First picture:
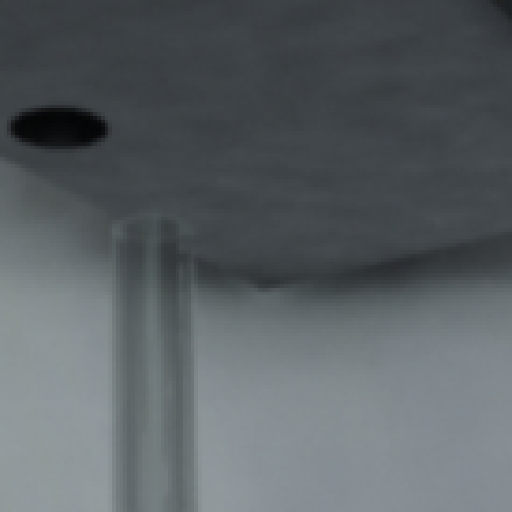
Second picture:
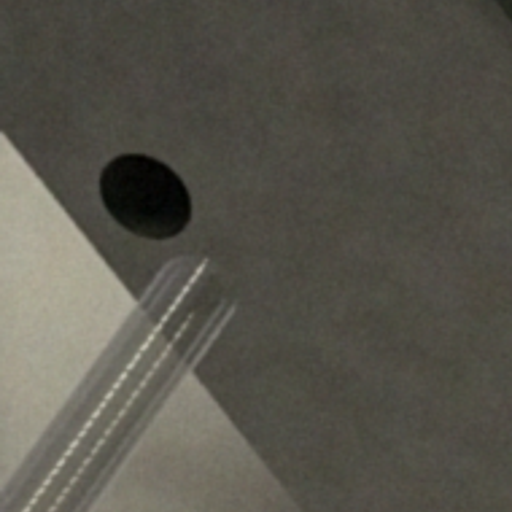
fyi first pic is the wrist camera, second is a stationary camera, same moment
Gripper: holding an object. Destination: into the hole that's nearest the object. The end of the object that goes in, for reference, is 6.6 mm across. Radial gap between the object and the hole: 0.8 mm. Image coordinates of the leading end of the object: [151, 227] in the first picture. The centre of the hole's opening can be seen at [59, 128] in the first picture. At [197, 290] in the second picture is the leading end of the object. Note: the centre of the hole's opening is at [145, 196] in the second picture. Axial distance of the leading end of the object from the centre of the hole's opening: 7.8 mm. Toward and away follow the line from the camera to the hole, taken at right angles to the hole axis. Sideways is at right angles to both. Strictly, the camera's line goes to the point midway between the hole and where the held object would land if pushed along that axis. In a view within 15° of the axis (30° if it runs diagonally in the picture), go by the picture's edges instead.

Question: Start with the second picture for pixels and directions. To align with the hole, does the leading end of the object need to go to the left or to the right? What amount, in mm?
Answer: 7.9 mm left

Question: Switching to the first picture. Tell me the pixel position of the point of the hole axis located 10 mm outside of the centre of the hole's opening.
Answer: [56, 240]

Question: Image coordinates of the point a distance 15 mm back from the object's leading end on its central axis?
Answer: [153, 403]

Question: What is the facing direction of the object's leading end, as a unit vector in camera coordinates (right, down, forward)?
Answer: [-0.06, -0.90, 0.43]

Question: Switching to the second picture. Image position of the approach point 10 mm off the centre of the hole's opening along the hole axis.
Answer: [95, 260]

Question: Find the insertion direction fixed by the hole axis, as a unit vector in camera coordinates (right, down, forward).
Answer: [0.29, -0.55, 0.79]

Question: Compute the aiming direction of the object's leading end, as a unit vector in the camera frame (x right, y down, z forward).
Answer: [0.27, -0.55, 0.79]

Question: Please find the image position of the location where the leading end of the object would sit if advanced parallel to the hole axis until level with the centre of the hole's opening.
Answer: [236, 239]

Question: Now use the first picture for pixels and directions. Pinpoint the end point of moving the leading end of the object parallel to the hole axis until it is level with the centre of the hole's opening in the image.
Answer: [151, 142]

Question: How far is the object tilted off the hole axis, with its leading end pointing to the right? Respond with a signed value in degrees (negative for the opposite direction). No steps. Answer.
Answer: -1
